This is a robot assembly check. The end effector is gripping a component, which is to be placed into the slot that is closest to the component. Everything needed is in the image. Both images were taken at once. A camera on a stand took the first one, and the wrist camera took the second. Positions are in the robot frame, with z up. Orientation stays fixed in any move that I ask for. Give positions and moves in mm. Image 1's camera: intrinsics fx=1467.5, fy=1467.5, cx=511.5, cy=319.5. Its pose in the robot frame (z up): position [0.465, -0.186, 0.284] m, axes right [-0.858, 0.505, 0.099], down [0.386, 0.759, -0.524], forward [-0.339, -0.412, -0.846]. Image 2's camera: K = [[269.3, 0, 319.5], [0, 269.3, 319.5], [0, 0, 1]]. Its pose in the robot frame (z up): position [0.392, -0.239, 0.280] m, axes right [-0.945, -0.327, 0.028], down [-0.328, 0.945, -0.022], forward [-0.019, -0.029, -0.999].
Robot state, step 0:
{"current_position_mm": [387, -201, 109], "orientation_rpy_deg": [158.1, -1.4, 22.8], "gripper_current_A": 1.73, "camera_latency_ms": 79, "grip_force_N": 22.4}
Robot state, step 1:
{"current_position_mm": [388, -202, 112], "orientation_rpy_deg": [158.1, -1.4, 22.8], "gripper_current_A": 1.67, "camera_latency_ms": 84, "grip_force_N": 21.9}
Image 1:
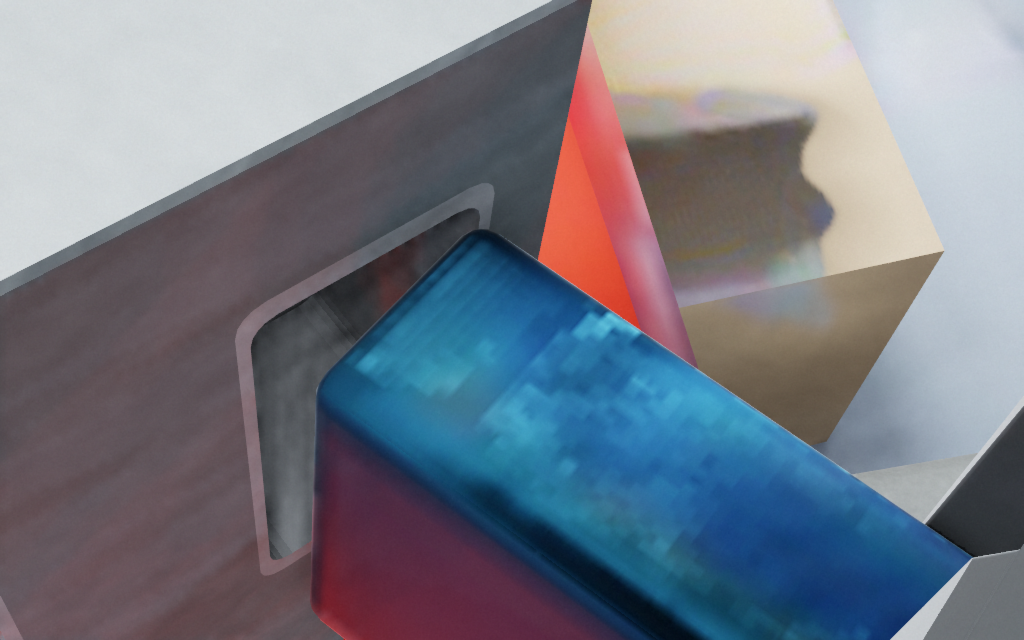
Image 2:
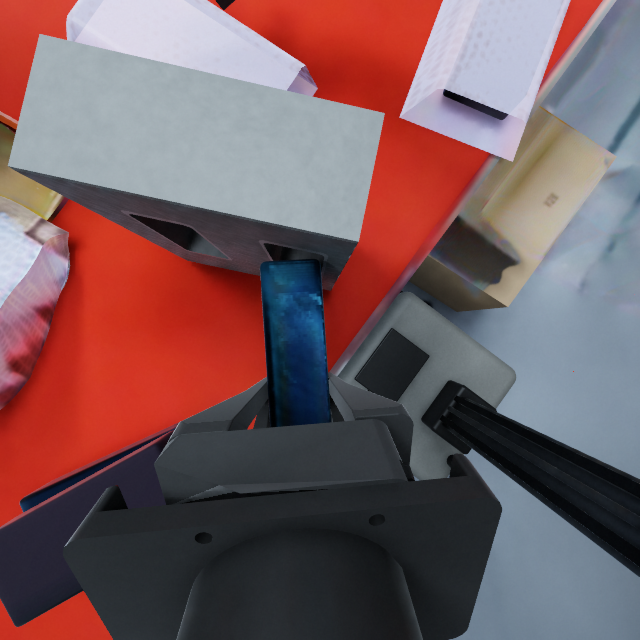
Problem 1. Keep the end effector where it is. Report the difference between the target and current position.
[0, 0, 0]
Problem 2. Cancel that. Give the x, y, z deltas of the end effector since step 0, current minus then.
[1, -1, 3]
